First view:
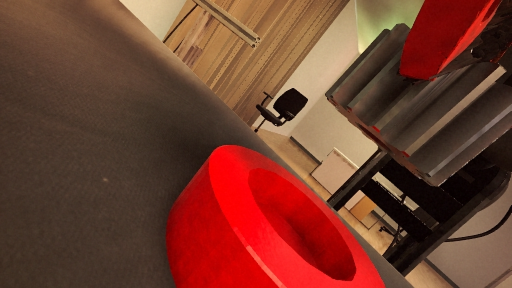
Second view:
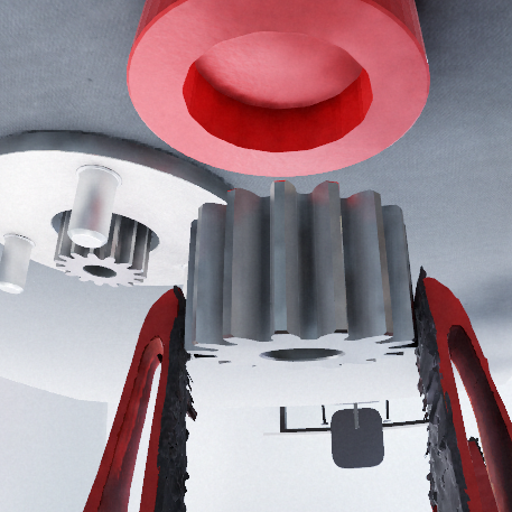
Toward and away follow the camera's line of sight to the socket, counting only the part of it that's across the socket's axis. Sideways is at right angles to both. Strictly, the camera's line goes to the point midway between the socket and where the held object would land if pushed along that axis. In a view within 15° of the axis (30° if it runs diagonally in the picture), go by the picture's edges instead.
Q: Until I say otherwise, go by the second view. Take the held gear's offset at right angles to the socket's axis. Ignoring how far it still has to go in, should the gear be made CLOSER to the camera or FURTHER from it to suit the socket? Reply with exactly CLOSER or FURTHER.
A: FURTHER
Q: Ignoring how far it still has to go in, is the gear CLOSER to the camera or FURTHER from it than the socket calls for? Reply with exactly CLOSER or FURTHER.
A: CLOSER
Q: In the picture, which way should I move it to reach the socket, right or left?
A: left
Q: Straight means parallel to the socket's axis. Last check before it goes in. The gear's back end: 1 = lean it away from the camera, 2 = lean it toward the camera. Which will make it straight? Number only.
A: 2
